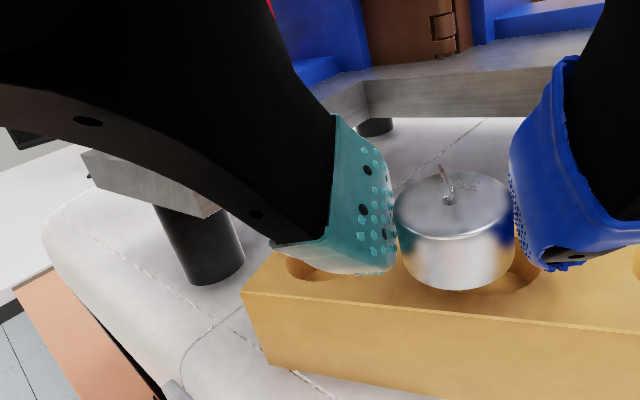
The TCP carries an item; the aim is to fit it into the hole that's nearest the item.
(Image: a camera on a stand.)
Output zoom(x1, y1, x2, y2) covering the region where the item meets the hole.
zoom(310, 80, 630, 400)
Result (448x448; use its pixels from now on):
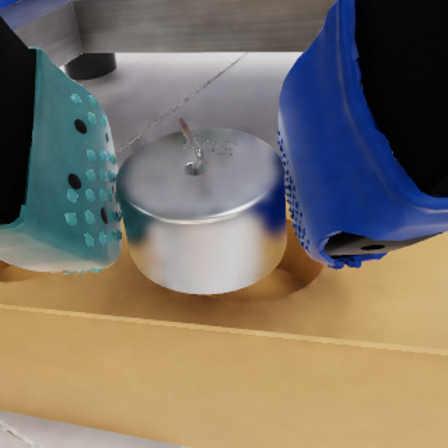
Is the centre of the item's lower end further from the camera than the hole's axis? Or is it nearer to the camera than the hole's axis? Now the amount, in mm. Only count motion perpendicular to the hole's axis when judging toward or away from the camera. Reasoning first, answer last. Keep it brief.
Lower end at [205, 241], hole at [242, 252]
Gap along the axis ≈ 6.7 mm
Pushed straight in, it lands at [209, 274]
Its miss has a component of 20.0 px nearer to the camera
Scale that way ≈ 3.57 px/mm
Offset = 20.0 / 3.57 = 5.6 mm
So: Nearer, 5.6 mm
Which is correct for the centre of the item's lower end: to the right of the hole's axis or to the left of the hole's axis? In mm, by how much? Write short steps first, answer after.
Lower end at [205, 241], hole at [242, 252]
Gap along the axis ≈ 6.7 mm
Pushed straight in, it lands at [209, 274]
Its miss has a component of 35.5 px to the left
Scale that way ≈ 6.14 px/mm
Offset = 35.5 / 6.14 = 5.8 mm
So: Left, 5.8 mm
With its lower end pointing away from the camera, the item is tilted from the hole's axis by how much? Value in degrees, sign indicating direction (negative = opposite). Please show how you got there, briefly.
Lower end at [205, 241]
20 mm back along its center line: [191, 139]
If it were straight, that would be at [191, 132]
The difference has a component of 6.5 px nearer to the camera
At about 2.88 px/mm, that's 6.5 / 2.88 = 2.3 mm
Its top leans asin(2.3 / 20) = 7° that way, so its lower end points further from the camera
So: 7
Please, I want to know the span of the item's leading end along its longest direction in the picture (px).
157 px
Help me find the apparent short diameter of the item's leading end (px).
100 px
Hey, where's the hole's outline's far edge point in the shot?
[236, 213]
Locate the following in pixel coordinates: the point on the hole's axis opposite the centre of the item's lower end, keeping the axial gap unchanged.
[239, 220]
